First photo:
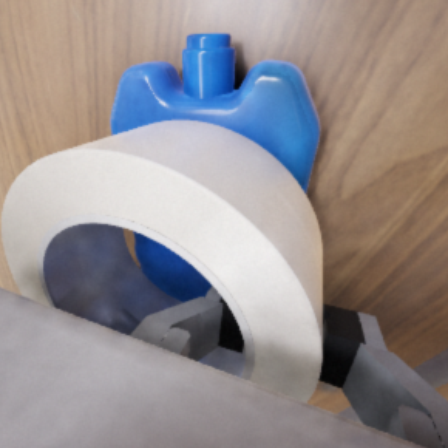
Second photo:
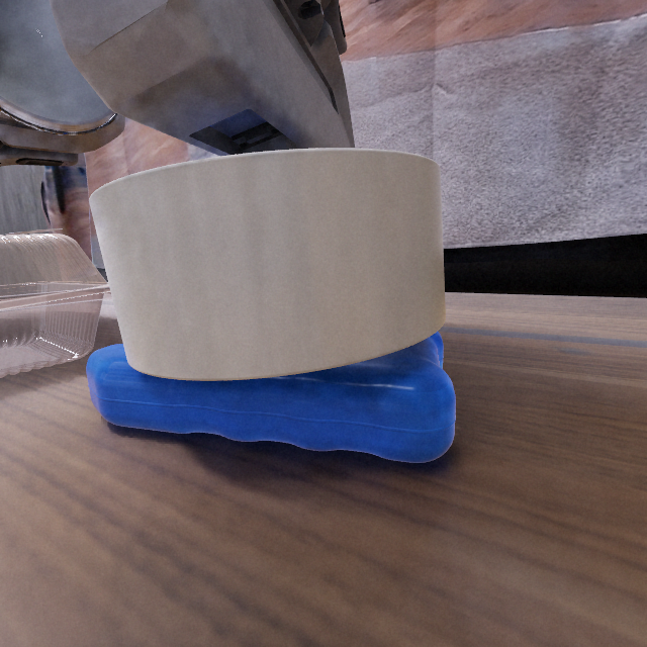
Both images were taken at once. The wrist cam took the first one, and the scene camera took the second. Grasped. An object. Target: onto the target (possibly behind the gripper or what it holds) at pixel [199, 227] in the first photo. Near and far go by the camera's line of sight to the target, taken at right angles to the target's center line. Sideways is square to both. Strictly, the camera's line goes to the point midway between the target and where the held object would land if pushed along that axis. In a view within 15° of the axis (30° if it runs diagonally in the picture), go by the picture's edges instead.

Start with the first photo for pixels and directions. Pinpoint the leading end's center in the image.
(190, 248)
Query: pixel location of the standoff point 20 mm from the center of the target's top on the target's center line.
(183, 252)
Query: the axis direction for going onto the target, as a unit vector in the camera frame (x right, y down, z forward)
[0.34, -0.55, 0.76]
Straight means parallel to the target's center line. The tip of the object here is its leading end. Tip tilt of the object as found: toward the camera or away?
As found, the tip is tilted 3° away from the camera.
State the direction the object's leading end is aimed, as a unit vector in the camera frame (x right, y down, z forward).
[0.38, -0.48, 0.79]
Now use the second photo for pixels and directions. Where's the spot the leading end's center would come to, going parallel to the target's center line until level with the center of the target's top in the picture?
(292, 338)
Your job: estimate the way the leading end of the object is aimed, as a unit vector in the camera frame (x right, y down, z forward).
[0.11, 0.97, 0.21]
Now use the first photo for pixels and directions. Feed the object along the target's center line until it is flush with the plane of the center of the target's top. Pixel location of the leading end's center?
(194, 241)
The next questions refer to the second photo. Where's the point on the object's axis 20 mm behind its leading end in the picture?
(284, 274)
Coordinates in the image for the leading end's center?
(291, 325)
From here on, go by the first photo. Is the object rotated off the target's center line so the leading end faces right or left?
right
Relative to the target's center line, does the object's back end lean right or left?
left
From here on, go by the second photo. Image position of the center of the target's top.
(274, 336)
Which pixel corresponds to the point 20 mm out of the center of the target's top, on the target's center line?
(271, 288)
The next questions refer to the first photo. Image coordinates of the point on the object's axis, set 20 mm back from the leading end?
(171, 272)
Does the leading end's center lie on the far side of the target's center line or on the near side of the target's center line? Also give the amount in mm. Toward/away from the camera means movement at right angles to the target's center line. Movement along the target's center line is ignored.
9.4 mm to the far side
